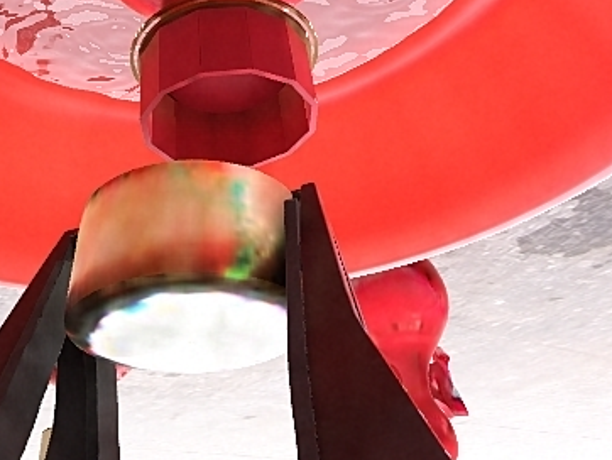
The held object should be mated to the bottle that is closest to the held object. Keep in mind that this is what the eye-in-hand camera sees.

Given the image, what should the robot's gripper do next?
Swing the held object's back end 3° away from the camera, pivoting on its leading end. Move the held object 9.2 mm right and 6.4 mm toward the camera. Then push it straight on.
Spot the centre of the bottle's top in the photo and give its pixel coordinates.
(229,125)
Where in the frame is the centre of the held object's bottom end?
(192,219)
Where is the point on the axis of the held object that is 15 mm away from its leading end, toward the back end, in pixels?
(192,290)
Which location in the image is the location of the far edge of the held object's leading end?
(197,269)
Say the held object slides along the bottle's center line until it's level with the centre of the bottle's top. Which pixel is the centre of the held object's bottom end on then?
(189,144)
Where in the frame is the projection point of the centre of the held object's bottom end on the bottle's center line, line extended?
(235,201)
